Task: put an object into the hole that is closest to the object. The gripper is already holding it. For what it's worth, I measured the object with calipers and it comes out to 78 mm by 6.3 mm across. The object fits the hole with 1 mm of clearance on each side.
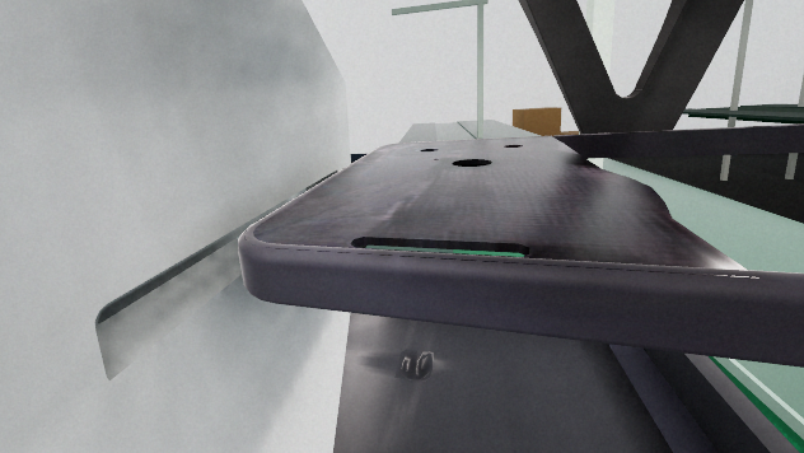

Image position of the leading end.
(337, 184)
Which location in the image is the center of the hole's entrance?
(279, 223)
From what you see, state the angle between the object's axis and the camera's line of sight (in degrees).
68°
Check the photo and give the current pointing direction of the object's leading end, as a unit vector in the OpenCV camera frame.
[-0.94, 0.01, 0.34]
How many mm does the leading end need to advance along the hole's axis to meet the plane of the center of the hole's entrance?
11 mm
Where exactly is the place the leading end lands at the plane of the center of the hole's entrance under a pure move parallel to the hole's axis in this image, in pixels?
(289, 184)
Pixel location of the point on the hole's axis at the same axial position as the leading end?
(329, 224)
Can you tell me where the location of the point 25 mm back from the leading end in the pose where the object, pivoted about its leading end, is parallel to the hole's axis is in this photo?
(459, 184)
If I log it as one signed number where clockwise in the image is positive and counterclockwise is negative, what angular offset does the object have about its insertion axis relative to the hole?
-2°
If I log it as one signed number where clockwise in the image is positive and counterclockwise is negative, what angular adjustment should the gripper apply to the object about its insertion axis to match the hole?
2°
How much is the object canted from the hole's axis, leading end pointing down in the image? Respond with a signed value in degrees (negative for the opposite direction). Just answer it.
0
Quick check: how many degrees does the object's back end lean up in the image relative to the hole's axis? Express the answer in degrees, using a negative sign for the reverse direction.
0
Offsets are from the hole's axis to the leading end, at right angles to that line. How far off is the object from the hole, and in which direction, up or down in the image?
8 mm up
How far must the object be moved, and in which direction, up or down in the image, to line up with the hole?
8 mm down
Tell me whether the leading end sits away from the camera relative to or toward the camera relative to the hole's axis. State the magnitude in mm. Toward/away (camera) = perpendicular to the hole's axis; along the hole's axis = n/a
away, 4 mm
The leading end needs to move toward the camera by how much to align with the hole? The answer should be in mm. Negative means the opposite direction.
+4
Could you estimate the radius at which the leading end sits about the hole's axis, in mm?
9 mm
